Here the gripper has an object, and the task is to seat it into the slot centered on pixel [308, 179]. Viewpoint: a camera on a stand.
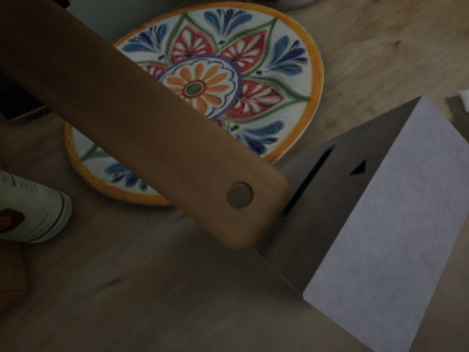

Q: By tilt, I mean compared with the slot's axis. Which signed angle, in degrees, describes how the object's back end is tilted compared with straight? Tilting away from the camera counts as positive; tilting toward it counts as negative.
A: +2.5°

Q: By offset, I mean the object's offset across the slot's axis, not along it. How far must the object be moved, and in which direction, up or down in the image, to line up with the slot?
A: 19.5 mm up

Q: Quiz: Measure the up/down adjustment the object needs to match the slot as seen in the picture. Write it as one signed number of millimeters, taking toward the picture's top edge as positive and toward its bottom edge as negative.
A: +19.5 mm

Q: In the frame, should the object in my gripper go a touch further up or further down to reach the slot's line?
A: up

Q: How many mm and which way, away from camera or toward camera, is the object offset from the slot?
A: 5.9 mm toward the camera.

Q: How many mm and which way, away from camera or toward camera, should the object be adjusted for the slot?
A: 5.9 mm away from the camera.

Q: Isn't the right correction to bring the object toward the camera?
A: No
